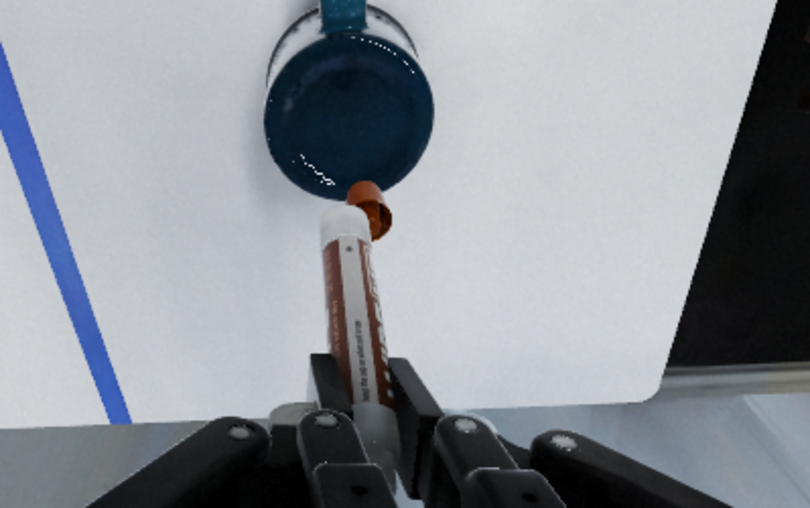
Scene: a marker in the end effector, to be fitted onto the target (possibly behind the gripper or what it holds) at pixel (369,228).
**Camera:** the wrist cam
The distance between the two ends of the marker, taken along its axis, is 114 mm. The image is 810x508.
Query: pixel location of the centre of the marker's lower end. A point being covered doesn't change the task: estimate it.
x=343, y=223

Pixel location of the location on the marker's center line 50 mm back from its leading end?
x=354, y=330

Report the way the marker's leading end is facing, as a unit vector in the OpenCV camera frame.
[0.02, -0.71, 0.70]

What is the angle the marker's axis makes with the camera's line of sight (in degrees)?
40.1°

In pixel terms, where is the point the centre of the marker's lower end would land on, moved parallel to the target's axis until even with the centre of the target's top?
x=342, y=211

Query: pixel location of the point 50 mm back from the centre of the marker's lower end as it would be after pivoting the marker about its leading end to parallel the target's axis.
x=349, y=302

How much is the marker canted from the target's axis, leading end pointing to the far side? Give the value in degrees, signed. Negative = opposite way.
-13.2

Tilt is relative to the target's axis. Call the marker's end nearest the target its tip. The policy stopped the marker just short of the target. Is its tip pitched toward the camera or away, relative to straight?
Its tip is pitched toward the camera.

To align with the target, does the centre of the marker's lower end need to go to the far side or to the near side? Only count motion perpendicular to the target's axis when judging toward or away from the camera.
Far side

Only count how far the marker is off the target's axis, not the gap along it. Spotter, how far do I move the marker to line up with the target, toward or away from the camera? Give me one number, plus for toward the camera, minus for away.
-8.3 mm
